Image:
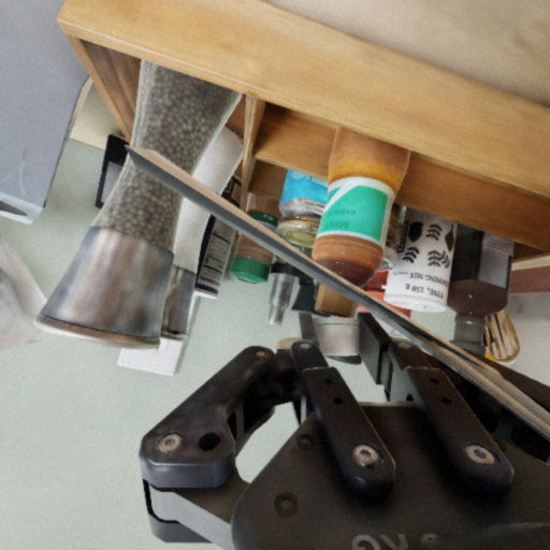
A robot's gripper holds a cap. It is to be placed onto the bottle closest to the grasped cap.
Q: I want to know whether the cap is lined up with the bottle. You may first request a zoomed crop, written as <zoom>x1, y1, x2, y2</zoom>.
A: <zoom>270, 270, 380, 380</zoom>
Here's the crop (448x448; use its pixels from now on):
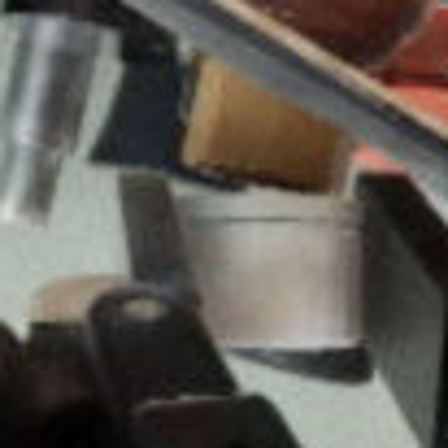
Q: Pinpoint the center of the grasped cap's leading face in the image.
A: (253, 201)
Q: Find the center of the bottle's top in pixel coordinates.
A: (261, 179)
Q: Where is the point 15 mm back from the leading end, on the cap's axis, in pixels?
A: (256, 311)
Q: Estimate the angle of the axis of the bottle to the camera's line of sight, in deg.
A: 84.1°
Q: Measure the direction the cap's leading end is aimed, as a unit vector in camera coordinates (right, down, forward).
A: [0.01, -0.97, 0.22]
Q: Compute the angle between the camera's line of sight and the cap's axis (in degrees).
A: 85.8°
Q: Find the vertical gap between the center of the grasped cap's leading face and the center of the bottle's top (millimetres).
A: 4.6 mm
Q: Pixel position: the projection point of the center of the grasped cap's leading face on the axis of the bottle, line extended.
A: (255, 209)
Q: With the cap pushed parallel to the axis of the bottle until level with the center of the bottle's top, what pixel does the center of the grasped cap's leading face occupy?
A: (259, 169)
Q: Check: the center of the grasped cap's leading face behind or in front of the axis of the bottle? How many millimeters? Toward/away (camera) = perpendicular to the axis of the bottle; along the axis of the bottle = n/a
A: Unclear from this view: somewhere between 33.0 mm in front and 7.0 mm in front. A closer look or another angle would help.
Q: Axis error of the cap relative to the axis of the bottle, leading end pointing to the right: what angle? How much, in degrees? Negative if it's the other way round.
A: -13.5
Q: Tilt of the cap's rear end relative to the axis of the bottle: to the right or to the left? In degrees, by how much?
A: right, 13.5°
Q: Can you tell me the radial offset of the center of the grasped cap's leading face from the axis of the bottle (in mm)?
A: 13.0 mm
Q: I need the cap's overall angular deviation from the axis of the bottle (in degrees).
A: 13.5°
